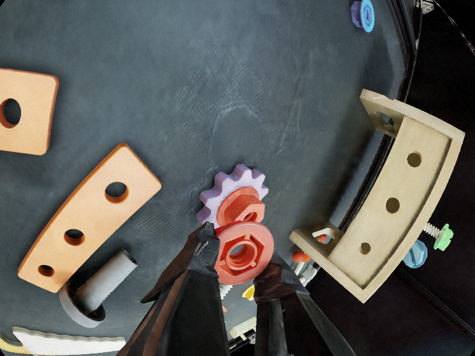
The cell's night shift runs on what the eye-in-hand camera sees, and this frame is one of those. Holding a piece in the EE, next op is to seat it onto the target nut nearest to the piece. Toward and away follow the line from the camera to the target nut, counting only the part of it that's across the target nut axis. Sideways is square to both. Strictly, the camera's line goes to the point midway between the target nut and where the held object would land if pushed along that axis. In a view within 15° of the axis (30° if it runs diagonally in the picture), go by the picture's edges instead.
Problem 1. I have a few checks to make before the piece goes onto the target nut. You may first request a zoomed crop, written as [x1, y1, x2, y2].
[60, 100, 280, 320]
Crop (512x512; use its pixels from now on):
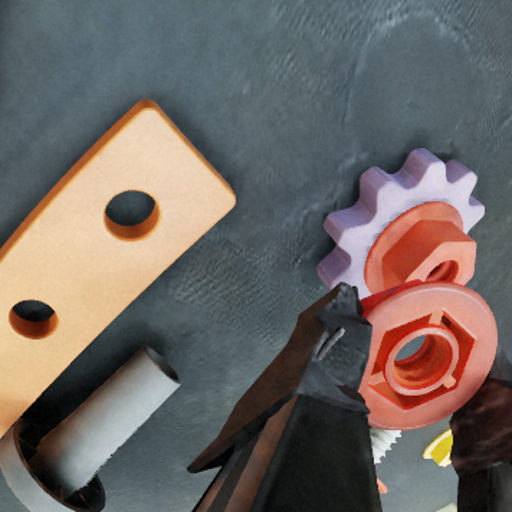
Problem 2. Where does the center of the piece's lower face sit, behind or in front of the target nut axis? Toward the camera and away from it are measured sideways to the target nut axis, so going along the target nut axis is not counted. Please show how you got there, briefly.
Leading end at [399, 334], target nut at [441, 279]
Gap along the axis ≈ 15.4 mm
Pushed straight on, it lands at [363, 291]
Its miss has a component of 42.9 px toward the viewer
Scale that way ≈ 2.16 px/mm
Offset = 42.9 / 2.16 = 19.9 mm
Answer: In front
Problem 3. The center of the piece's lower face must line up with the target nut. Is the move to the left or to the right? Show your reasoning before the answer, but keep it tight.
Leading end at [399, 334], target nut at [441, 279]
Gap along the axis ≈ 15.4 mm
Pushed straight on, it lands at [363, 291]
Its miss has a component of 65.1 px to the left
Scale that way ≈ 3.91 px/mm
Offset = 65.1 / 3.91 = 16.6 mm
Answer: Right
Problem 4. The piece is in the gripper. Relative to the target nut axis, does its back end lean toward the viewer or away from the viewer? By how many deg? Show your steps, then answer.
If it were straight, the piece would be seen about 61° from end-on
It's seen about 37° from end-on
Its back end leans 61 - 37 = 24° toward the viewer, so its leading end points away from the viewer
Answer: Toward, 24°
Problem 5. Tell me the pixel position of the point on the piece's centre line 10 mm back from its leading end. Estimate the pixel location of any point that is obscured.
[418, 357]
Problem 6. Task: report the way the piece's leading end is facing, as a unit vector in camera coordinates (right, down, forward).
[-0.40, -0.18, 0.90]
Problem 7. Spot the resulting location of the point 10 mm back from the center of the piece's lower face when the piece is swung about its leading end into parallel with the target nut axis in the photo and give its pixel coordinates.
[426, 366]
